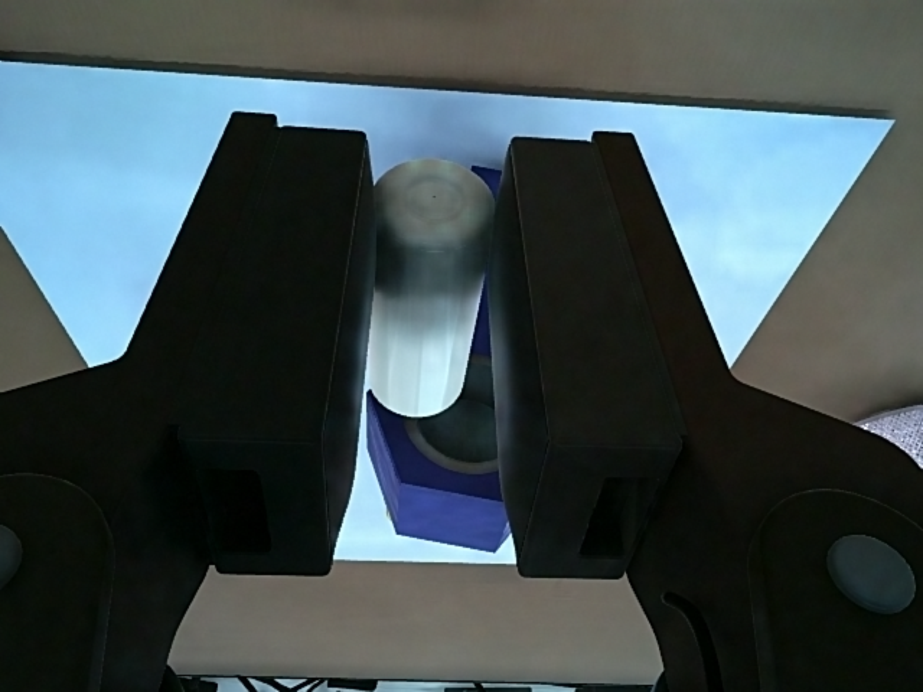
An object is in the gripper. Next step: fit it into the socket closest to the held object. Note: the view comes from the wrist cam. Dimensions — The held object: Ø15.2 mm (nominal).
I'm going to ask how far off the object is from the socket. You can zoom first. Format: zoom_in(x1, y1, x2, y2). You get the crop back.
zoom_in(170, 150, 620, 600)
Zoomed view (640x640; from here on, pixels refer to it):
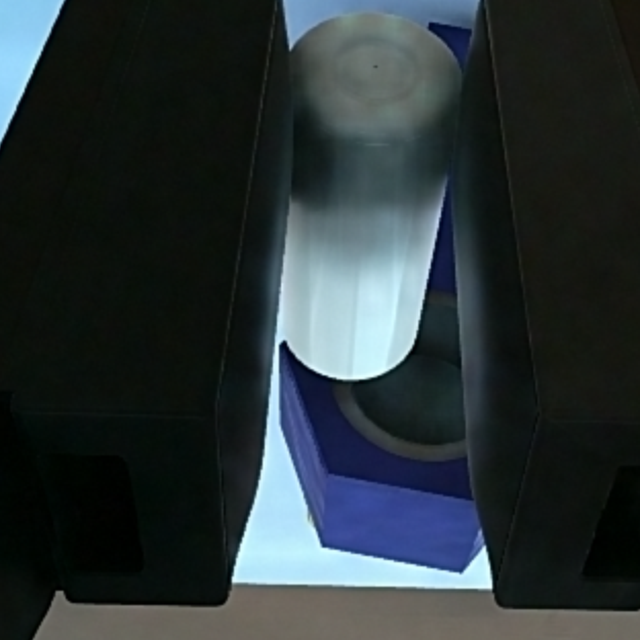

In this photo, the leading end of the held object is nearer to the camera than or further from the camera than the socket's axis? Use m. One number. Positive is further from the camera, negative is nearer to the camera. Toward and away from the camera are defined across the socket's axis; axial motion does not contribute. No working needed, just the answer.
-0.0043

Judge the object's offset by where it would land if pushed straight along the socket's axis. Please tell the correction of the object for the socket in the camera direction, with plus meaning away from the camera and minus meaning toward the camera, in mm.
+4.3 mm

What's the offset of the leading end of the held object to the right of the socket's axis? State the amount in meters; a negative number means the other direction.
-0.0101

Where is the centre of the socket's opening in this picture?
x=428, y=370

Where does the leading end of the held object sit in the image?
x=349, y=322

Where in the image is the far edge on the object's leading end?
x=360, y=267

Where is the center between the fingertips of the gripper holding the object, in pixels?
x=374, y=76

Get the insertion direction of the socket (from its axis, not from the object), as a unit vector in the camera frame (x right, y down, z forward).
[-0.10, 0.58, 0.81]

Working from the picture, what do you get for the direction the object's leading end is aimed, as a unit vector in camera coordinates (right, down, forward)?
[-0.10, 0.57, 0.82]

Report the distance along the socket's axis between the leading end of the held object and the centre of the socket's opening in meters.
0.0149 m

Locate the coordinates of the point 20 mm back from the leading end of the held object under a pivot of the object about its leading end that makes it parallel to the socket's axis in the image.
x=360, y=209

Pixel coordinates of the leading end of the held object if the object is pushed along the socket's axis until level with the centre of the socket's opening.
x=343, y=387
